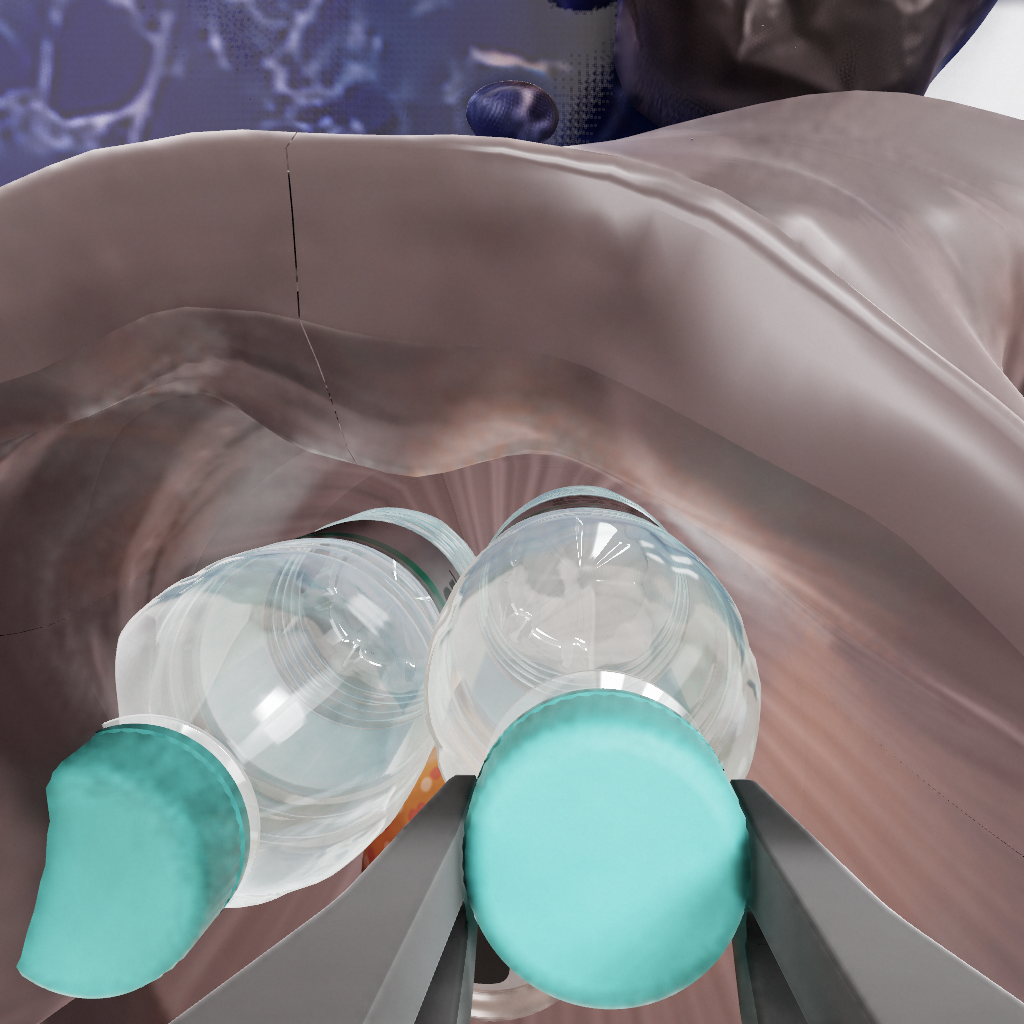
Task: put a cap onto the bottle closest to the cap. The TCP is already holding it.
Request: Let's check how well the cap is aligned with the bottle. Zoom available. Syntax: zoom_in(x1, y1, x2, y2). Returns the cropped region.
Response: zoom_in(370, 454, 940, 1024)
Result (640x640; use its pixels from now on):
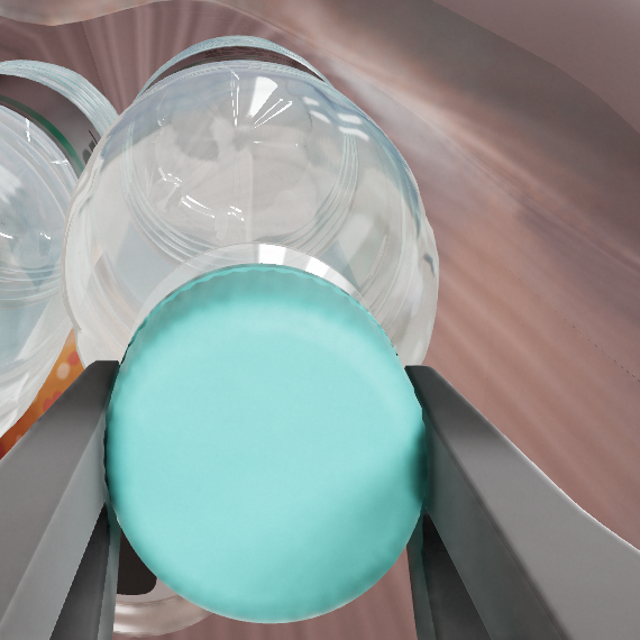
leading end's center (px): [260, 408]
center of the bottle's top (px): [255, 373]
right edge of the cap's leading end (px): [407, 399]
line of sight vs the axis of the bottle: 21°
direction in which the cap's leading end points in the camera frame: [0.07, 0.01, 1.00]
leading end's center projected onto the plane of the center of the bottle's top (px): [255, 357]
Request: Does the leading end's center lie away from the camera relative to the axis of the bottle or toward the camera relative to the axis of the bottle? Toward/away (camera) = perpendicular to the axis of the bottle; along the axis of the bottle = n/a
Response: toward
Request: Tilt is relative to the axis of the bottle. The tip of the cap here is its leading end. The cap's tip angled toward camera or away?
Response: away
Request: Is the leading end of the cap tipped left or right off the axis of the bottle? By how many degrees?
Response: 0°
